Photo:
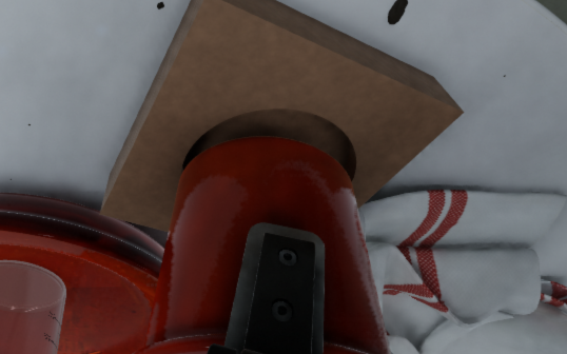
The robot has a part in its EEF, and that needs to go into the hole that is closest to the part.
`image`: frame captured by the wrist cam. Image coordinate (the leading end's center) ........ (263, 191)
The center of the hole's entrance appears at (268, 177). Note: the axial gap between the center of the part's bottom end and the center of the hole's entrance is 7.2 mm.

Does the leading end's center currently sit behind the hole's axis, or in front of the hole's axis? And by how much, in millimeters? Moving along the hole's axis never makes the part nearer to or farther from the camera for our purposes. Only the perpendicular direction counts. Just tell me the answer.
Behind, 1 mm
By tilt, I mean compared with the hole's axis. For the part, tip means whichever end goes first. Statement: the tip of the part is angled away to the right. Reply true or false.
true
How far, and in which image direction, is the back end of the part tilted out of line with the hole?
7.2° to the left
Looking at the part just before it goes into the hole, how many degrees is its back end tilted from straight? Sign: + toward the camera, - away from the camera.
-2.6°
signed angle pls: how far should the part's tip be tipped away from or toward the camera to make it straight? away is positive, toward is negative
+2.6°
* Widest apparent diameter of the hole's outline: 176 px
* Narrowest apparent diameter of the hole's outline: 119 px
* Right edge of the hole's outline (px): (356, 164)
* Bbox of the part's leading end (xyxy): [182, 133, 348, 235]
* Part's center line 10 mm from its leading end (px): (263, 209)
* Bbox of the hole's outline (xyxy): [181, 109, 355, 229]
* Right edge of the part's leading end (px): (348, 187)
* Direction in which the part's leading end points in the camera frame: [0.09, -0.66, 0.75]
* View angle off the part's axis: 53.3°
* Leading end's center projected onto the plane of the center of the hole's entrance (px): (261, 179)
